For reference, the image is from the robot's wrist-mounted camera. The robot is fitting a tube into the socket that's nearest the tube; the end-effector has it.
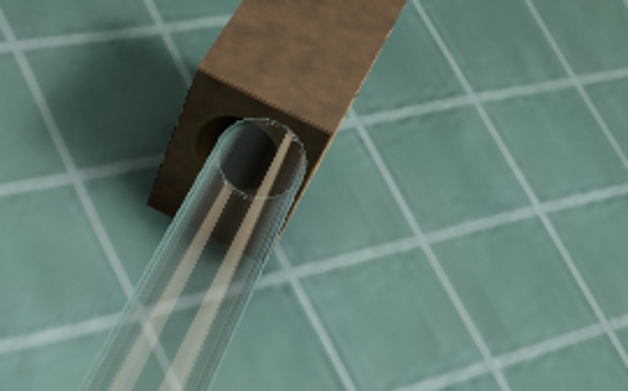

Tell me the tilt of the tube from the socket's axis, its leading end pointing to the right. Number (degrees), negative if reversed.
-2

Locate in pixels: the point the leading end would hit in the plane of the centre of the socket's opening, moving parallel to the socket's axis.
[283, 120]

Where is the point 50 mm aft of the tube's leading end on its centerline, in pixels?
[198, 283]

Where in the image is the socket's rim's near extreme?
[254, 123]

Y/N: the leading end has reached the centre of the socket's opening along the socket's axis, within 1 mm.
no

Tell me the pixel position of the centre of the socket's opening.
[236, 153]

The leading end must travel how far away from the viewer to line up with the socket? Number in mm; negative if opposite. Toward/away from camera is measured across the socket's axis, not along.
15.4

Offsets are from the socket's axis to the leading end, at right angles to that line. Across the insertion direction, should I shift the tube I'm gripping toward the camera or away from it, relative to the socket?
I should shift it away from the camera.

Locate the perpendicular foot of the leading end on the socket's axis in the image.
[213, 192]

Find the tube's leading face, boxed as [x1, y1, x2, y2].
[215, 117, 306, 200]

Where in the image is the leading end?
[260, 159]

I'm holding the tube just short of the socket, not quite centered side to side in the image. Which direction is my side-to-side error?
Rightward.

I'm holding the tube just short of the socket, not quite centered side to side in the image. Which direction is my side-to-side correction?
Leftward.

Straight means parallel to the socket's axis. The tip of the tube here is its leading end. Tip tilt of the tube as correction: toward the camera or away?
As correction, the tip should be tilted 13° toward the camera.

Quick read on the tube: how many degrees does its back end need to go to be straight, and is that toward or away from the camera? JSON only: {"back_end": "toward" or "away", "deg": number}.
{"back_end": "away", "deg": 13}

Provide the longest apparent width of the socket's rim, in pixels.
89 px

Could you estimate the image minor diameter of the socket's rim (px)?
67 px

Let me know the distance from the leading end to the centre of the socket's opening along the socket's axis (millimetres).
14.4 mm
